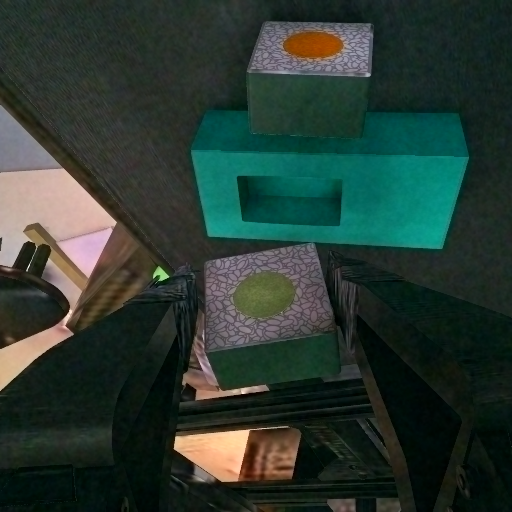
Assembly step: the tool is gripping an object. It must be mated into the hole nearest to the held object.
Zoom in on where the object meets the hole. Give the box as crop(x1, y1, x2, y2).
crop(170, 150, 440, 420)
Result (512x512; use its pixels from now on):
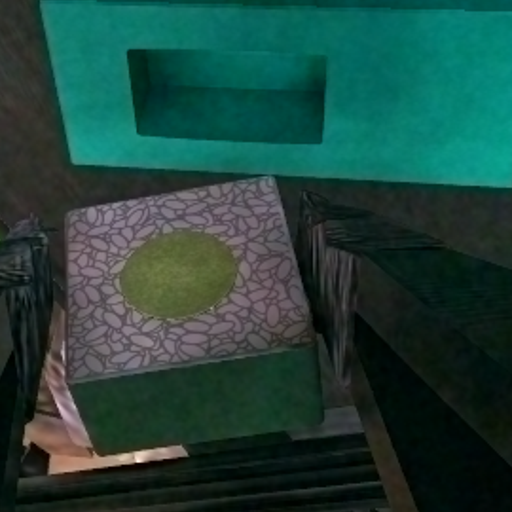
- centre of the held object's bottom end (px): (178, 231)
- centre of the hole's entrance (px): (226, 97)
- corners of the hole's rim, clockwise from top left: (125, 47), (328, 53), (322, 145), (137, 136)
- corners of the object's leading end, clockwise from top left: (64, 208), (274, 171), (284, 253), (91, 286)
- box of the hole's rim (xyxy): [125, 47, 328, 145]
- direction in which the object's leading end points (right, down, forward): [-0.07, -0.69, 0.72]
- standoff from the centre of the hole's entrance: 34.6 mm
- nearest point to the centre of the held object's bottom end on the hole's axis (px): (206, 225)
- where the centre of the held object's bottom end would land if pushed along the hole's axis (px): (201, 105)

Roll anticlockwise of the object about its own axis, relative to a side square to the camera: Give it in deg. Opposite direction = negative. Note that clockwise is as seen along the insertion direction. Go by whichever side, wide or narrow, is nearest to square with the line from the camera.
5

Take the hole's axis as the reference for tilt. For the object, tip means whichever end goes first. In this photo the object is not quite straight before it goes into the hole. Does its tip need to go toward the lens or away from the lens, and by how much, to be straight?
Toward the lens, 5°

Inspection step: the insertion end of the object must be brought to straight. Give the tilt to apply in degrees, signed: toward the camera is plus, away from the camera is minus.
5°

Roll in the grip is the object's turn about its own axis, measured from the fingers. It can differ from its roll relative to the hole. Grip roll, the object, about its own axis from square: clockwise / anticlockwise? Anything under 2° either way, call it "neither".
anticlockwise

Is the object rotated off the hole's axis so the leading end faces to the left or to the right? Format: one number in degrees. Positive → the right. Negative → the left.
-12

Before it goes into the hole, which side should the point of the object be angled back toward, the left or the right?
It should be angled back toward the right.

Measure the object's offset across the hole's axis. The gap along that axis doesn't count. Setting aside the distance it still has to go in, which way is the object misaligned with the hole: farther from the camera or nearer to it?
Farther

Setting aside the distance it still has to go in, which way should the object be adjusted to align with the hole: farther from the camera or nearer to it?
Nearer

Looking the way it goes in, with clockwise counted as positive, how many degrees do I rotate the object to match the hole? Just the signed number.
+6

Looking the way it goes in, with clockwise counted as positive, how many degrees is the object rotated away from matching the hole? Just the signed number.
-6
